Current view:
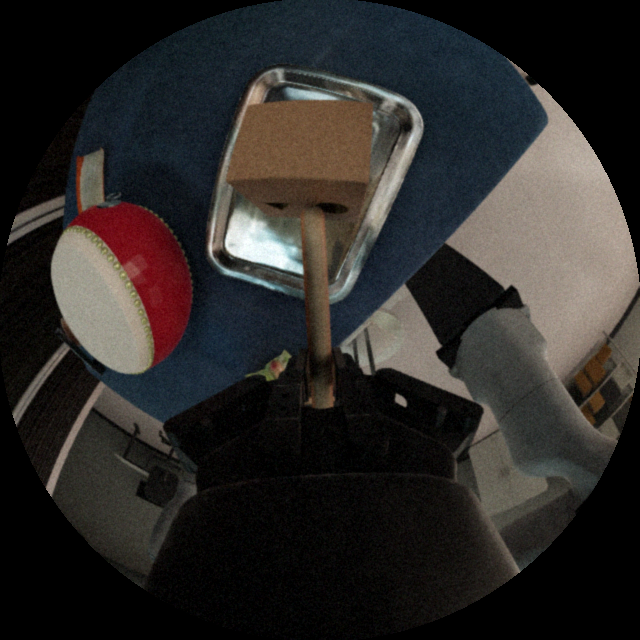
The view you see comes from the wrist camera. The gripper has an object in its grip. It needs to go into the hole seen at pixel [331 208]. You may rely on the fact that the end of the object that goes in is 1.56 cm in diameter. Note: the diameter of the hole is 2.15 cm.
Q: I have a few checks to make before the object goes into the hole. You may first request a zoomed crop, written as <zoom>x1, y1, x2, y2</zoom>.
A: <zoom>250, 180, 370, 300</zoom>
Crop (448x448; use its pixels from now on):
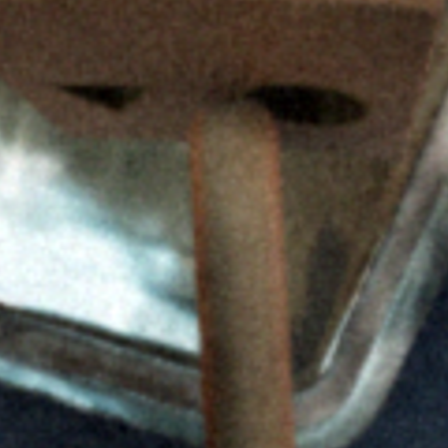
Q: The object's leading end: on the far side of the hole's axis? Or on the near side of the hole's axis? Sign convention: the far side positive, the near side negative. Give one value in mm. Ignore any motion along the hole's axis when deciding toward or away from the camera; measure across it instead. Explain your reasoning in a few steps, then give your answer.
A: Leading end at (231, 104), hole at (304, 105)
Gap along the axis ≈ 1.6 mm
Pushed straight in, it lands at (232, 96)
Its miss has a component of 1.0 px to the near side
Scale that way ≈ 1.76 px/mm
Offset = 1.0 / 1.76 = 0.6 mm
=> -0.6
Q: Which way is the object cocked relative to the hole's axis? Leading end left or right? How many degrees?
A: Left, 10°
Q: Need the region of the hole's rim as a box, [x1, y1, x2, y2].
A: [244, 84, 365, 124]
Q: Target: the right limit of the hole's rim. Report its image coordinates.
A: (364, 114)
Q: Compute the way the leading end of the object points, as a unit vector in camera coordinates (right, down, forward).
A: [-0.05, -0.99, -0.16]
